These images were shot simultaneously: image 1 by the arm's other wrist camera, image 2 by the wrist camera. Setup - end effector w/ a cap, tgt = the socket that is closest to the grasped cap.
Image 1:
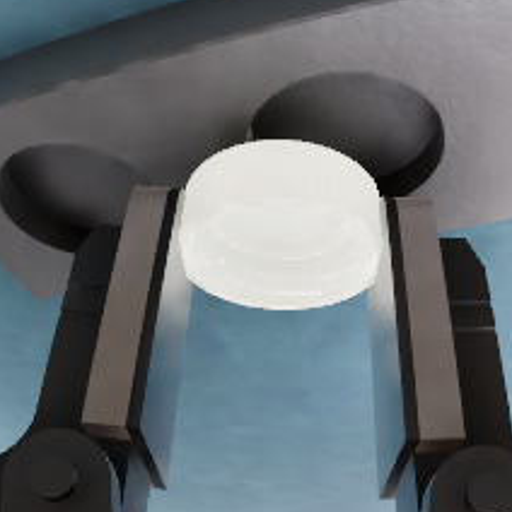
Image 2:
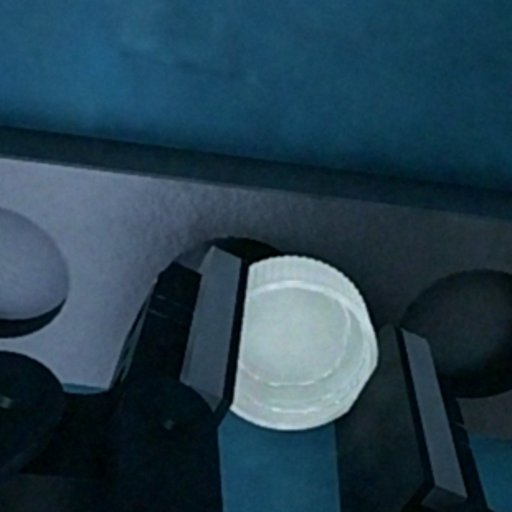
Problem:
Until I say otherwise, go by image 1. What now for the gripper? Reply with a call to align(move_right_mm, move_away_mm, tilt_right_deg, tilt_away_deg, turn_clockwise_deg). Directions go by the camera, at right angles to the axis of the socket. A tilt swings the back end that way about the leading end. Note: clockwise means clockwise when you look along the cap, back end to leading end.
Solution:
align(9.6, -4.5, 1, -4, 0)

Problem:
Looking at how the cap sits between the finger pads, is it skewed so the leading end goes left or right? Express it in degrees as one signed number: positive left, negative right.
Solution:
0.0

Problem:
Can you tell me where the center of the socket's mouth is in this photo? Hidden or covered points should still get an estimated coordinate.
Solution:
[346, 148]

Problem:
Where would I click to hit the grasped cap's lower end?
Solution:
[282, 199]

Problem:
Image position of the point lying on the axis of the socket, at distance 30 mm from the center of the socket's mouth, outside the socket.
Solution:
[353, 320]

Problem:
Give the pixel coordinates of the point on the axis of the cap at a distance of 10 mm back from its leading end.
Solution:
[280, 256]

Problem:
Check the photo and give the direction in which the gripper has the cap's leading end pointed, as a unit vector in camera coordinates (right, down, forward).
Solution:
[0.02, -0.80, 0.60]

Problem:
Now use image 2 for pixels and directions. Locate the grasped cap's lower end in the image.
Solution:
[288, 324]

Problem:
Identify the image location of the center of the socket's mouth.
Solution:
[234, 305]

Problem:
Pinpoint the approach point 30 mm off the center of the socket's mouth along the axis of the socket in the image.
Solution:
[220, 413]

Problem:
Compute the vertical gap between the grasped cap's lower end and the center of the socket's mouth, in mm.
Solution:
6 mm

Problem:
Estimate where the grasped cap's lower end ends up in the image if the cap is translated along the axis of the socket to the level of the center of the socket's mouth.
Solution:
[288, 305]

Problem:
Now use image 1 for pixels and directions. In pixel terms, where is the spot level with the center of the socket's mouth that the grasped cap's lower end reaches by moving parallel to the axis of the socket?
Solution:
[283, 168]

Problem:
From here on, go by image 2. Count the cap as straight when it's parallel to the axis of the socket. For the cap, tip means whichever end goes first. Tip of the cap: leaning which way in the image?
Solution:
Left

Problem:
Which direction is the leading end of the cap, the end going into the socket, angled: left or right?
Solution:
left
